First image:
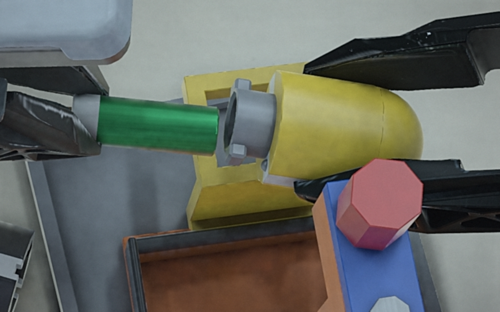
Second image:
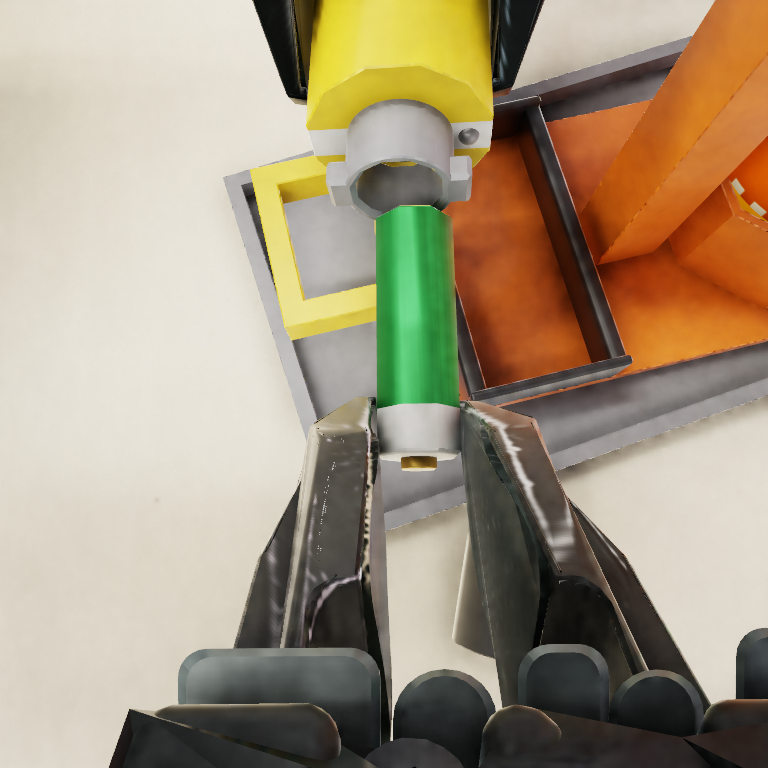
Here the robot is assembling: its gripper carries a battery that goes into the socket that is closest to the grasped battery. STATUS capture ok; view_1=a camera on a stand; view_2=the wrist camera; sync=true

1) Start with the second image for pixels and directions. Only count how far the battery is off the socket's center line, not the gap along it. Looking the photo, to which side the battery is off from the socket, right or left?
Right
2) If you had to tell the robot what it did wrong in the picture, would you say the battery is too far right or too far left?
I'd say it's too far right.
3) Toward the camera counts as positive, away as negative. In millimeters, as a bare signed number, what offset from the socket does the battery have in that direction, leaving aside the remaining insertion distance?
-4.7
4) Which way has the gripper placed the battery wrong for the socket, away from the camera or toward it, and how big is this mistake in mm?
Away from the camera, 4.7 mm.
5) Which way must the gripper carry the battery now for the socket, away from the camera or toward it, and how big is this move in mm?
Toward the camera, 4.7 mm.
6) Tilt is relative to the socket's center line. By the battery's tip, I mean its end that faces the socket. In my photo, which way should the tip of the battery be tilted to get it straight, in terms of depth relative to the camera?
Away from the camera
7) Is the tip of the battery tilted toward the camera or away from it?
toward
